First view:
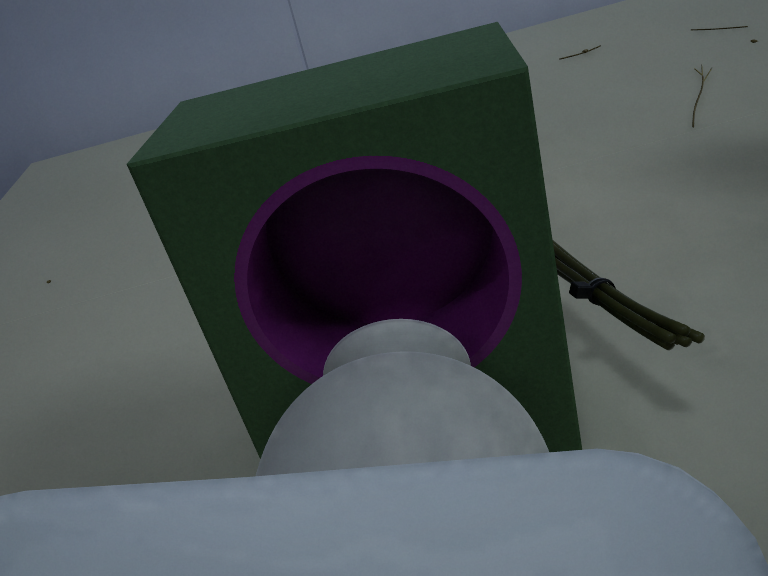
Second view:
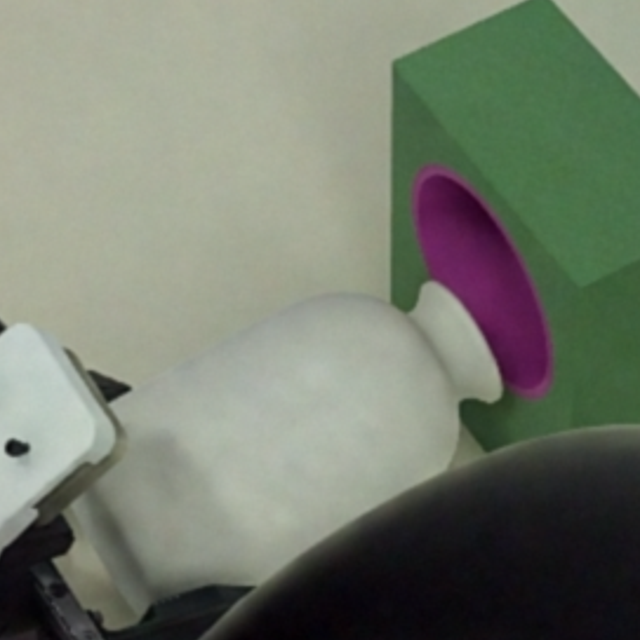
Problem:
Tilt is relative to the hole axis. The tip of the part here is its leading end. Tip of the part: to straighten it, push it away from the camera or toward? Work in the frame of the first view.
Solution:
Away

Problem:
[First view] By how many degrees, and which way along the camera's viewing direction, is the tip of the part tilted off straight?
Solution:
5° toward the camera

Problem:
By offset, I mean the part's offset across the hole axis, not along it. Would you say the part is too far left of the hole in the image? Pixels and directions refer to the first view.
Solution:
No

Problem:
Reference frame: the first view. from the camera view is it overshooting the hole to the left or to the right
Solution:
to the right

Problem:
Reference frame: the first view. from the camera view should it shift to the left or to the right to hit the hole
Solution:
to the left

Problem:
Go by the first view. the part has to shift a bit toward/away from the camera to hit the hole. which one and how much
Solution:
toward, 28 mm

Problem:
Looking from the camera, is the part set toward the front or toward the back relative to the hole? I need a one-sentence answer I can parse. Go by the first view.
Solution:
It is set toward the back.

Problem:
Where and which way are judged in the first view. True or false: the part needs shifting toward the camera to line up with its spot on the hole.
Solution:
True

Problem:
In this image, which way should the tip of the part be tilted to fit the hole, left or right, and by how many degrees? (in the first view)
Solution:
Right, 2 degrees
